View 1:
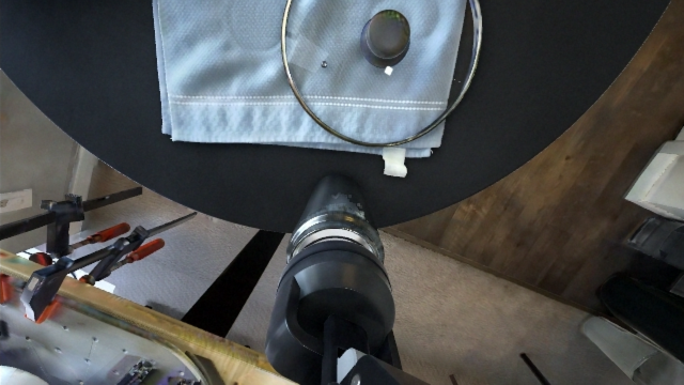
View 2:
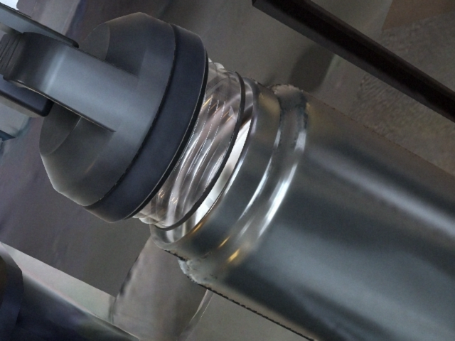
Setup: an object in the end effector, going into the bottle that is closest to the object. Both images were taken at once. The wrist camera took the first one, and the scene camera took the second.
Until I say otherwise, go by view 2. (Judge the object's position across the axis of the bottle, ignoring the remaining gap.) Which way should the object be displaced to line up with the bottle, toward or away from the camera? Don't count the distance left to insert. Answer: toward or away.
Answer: toward
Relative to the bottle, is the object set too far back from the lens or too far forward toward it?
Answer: Too far back from the lens, 1.8 mm.
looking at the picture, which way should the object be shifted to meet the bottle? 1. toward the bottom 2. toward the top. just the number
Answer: 1
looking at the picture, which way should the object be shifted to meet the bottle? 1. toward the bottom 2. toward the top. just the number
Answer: 1
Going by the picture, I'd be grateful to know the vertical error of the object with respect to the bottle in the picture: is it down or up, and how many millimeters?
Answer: Up, 2.8 mm
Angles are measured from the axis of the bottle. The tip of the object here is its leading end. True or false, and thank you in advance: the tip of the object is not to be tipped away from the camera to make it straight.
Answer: False
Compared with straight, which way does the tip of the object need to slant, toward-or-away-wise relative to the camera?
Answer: Away from the camera
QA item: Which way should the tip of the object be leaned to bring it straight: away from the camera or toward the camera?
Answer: The tip should be leaned 1.6° away from the camera.
